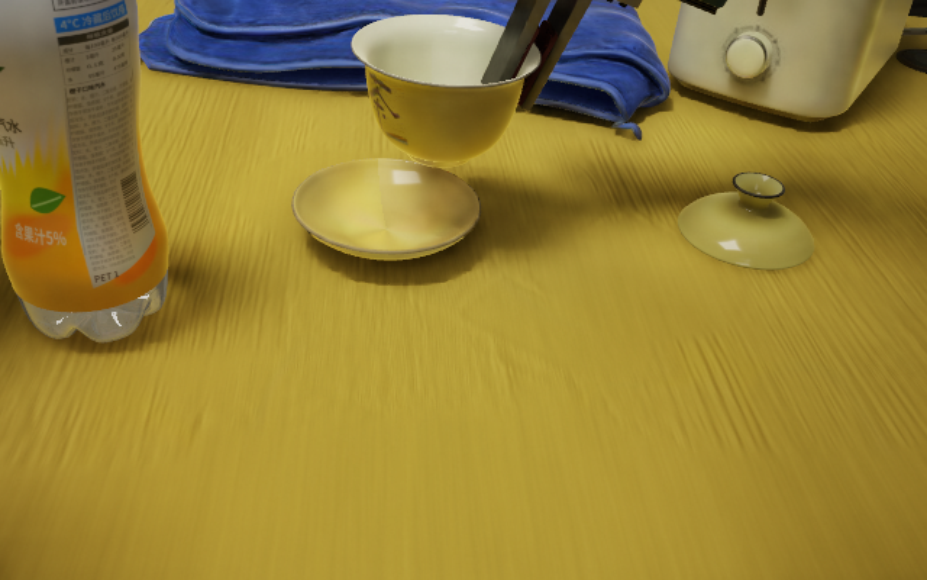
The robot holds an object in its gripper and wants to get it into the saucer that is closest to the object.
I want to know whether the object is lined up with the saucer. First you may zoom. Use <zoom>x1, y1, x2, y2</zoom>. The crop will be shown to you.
<zoom>240, 0, 670, 430</zoom>
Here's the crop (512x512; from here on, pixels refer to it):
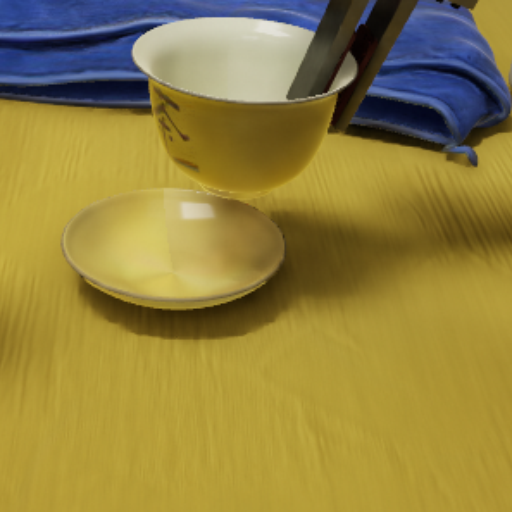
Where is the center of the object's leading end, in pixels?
[236, 181]
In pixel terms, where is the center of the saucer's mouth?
[174, 239]
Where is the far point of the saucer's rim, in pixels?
[179, 189]
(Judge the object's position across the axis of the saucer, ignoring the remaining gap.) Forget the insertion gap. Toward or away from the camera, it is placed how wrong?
Too far away from the camera
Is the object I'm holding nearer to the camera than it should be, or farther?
It's farther than it should be.
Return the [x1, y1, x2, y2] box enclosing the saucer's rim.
[66, 189, 280, 296]
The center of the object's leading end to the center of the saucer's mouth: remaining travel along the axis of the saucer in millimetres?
24 mm
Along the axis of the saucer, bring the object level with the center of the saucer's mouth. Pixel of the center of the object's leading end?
[233, 229]
